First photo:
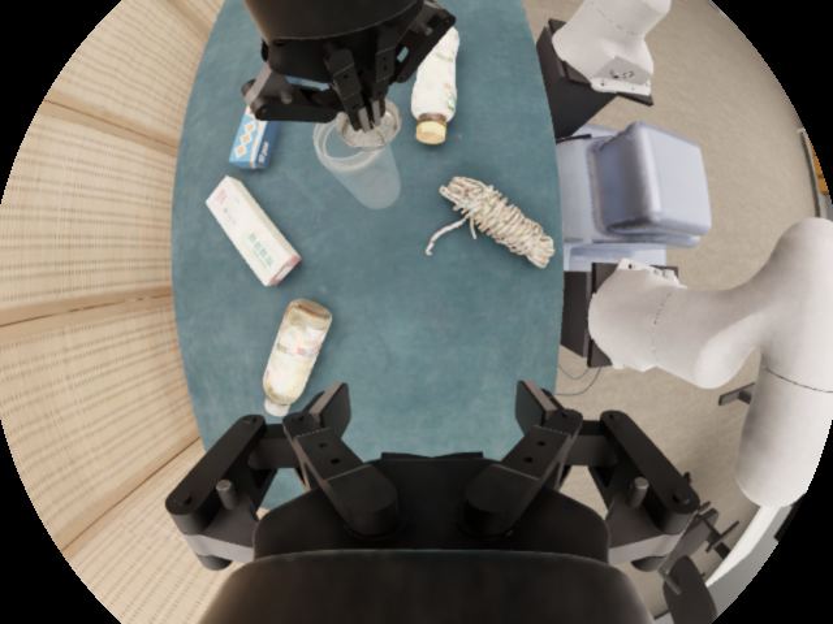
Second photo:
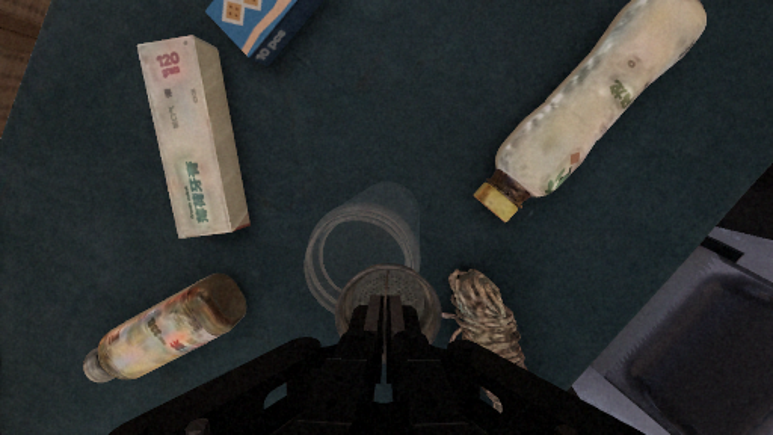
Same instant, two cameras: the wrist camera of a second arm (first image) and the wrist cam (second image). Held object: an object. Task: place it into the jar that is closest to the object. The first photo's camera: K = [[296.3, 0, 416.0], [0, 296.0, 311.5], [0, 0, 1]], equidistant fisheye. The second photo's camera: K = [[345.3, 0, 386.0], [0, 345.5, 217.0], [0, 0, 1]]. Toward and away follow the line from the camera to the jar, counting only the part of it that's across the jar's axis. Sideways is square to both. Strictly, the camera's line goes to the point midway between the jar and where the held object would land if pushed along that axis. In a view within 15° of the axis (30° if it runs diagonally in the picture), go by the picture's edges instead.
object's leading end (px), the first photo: (370, 129)
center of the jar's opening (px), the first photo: (344, 130)
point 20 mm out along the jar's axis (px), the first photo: (338, 120)
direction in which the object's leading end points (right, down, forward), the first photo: [-0.06, -0.11, 0.99]
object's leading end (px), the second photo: (388, 302)
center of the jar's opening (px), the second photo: (356, 270)
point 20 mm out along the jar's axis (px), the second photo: (349, 283)
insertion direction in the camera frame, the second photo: [0.09, -0.18, 0.98]
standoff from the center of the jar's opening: 4 mm
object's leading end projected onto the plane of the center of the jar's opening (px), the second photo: (388, 299)
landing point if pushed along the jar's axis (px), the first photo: (370, 131)
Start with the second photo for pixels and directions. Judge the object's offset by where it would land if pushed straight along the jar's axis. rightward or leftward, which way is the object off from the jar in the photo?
rightward
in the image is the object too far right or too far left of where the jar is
too far right
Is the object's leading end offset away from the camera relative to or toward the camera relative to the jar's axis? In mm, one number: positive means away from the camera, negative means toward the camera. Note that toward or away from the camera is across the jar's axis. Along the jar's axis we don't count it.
9
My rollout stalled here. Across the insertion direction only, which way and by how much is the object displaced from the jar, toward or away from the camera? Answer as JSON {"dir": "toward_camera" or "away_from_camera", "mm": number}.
{"dir": "away_from_camera", "mm": 9}
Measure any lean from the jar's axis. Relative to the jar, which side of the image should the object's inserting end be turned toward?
Right
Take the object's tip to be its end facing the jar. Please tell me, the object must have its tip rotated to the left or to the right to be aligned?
To the right.
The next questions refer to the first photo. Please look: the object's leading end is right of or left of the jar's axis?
right
